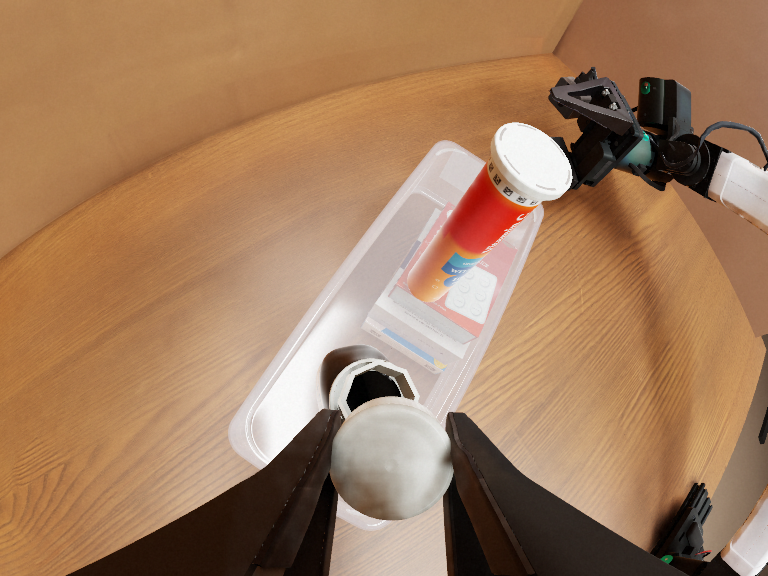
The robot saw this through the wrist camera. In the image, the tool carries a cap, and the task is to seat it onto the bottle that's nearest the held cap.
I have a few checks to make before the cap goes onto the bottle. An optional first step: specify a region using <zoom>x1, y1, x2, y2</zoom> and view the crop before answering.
<zoom>290, 310, 540, 560</zoom>
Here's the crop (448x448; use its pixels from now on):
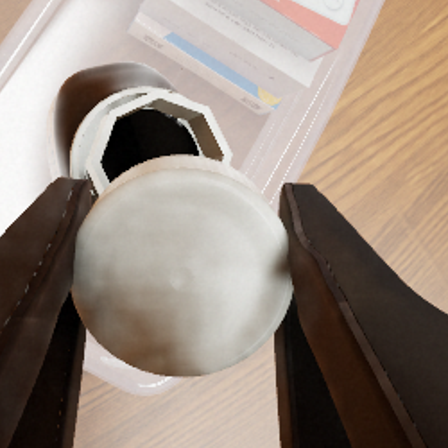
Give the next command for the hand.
Tilt the cap's tail end 13° to the right and 8° toward the top of the picture, pivoting on its leading end. Move the cap 14.8 mm toward the top of the picture. Then slide it straight on.
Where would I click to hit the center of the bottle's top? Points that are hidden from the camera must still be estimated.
[163, 159]
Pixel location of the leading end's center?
[182, 251]
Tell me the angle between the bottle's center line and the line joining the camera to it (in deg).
12
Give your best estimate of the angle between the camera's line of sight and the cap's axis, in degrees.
13
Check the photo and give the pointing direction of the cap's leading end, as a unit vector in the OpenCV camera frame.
[0.02, 0.21, 0.98]
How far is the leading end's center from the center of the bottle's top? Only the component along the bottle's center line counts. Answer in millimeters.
Can't tell exactly from nearly end-on: probably 11 to 23 mm. A side view would settle it.
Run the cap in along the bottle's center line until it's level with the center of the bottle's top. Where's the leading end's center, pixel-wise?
[164, 245]
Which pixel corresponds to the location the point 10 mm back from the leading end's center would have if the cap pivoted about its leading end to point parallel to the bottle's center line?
[198, 258]
